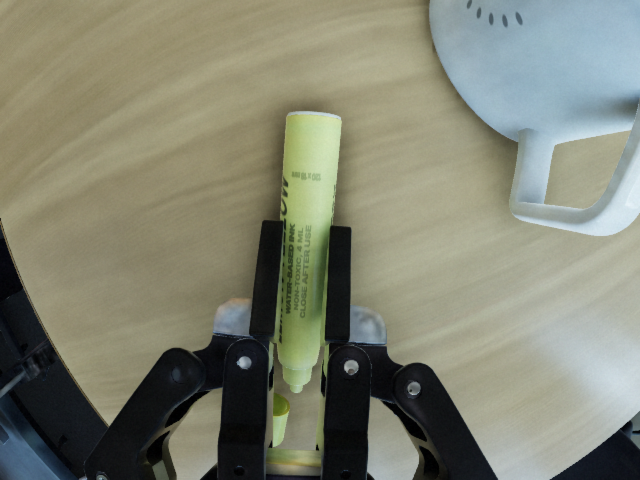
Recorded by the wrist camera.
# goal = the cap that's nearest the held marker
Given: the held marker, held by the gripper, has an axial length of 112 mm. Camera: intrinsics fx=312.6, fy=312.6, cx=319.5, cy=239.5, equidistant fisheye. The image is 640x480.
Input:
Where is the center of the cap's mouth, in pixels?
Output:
[272, 403]
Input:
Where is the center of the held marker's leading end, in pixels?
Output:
[295, 392]
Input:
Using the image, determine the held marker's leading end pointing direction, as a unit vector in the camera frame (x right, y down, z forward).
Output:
[-0.08, 0.97, 0.25]
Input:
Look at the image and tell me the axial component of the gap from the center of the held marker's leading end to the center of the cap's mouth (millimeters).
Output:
8.4 mm
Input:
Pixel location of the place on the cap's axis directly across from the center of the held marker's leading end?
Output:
[276, 390]
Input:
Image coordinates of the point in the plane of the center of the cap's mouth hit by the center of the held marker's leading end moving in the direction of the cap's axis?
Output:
[291, 405]
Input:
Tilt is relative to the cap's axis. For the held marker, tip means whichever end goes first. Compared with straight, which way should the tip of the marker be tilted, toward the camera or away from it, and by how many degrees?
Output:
Toward the camera, 3°
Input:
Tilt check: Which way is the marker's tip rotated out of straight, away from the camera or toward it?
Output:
The tip is rotated 3° away from the camera.
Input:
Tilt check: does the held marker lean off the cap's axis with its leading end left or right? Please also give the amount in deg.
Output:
right, 11 degrees
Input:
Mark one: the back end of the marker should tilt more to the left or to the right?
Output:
right
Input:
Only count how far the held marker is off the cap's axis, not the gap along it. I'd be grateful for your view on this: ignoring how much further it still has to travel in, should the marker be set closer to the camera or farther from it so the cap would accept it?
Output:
closer
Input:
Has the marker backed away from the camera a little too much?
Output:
Yes
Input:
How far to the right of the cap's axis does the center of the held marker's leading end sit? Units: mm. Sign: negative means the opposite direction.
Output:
8.3
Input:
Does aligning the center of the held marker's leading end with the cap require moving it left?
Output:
yes
